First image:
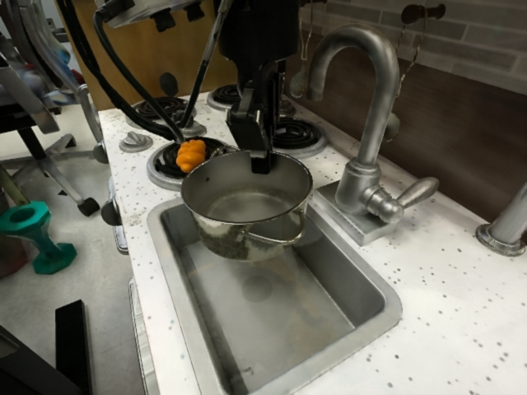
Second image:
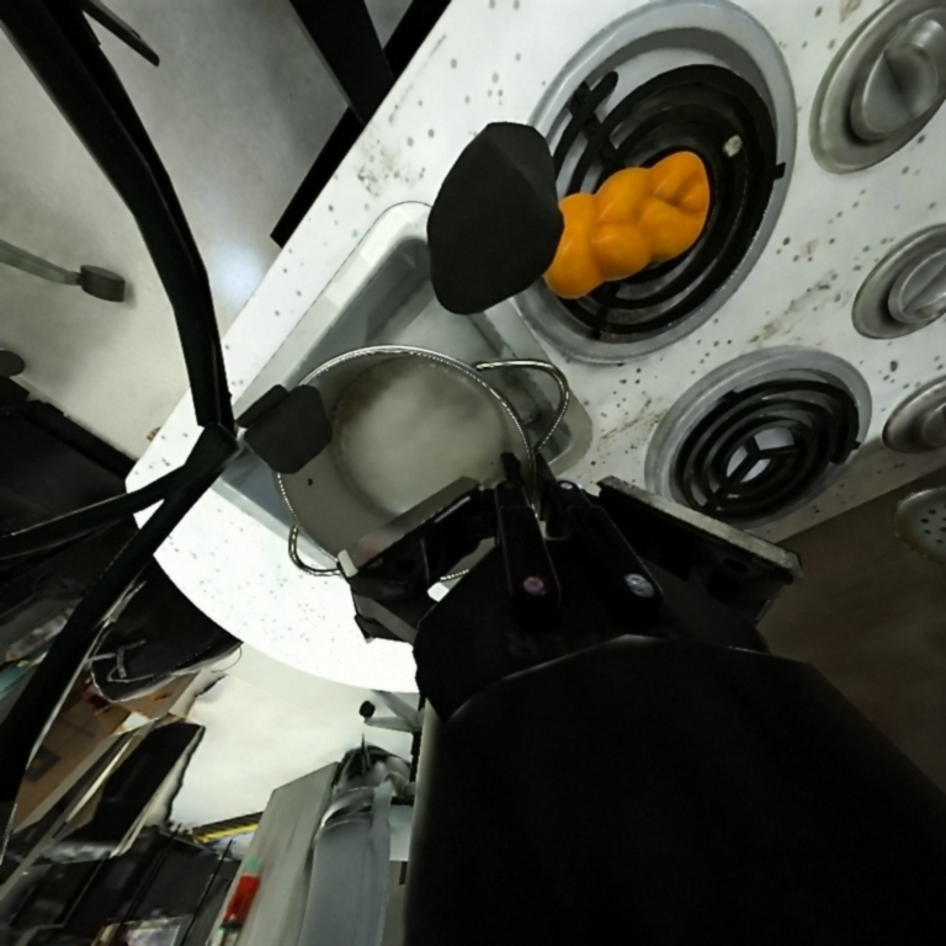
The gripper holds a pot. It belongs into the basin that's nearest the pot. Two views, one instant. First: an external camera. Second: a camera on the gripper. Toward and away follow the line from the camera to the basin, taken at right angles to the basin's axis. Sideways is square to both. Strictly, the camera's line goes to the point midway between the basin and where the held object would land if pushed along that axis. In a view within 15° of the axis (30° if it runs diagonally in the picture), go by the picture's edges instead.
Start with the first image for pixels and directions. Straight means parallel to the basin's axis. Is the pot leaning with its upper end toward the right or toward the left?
Its upper end is leaning toward the left.
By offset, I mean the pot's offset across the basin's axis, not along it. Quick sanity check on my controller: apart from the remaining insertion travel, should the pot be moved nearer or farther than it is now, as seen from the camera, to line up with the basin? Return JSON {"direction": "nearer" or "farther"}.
{"direction": "nearer"}
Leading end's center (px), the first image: (251, 225)
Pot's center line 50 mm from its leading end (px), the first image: (247, 189)
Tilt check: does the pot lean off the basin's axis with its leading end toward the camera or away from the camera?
Toward
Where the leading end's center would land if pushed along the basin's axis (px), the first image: (251, 229)
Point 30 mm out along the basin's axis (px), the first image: (256, 231)
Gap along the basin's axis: 7.0 mm
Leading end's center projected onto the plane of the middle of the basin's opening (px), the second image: (425, 441)
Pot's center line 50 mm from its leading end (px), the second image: (410, 477)
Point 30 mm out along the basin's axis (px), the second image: (373, 478)
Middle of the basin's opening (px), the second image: (386, 458)
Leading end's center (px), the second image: (423, 445)
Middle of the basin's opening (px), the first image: (256, 250)
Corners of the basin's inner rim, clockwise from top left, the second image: (415, 221), (580, 441), (370, 587), (208, 472)
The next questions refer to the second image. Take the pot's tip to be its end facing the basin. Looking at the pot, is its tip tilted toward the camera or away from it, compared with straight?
away
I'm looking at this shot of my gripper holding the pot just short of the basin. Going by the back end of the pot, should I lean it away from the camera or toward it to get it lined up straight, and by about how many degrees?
Away from the camera, 3.8°
